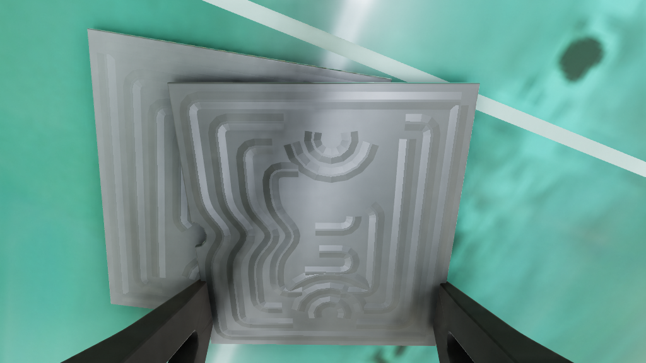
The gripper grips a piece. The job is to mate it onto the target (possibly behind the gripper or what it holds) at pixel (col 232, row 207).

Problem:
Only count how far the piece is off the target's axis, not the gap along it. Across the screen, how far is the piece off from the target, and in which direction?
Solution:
25.3 mm to the right

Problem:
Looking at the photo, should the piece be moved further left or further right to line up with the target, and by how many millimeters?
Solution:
Further left, 25.3 mm

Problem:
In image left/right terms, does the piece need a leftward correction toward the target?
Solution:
Yes

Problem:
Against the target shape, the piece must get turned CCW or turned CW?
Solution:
CW

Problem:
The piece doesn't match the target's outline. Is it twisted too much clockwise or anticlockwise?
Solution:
anticlockwise

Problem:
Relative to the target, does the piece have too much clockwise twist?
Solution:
No.
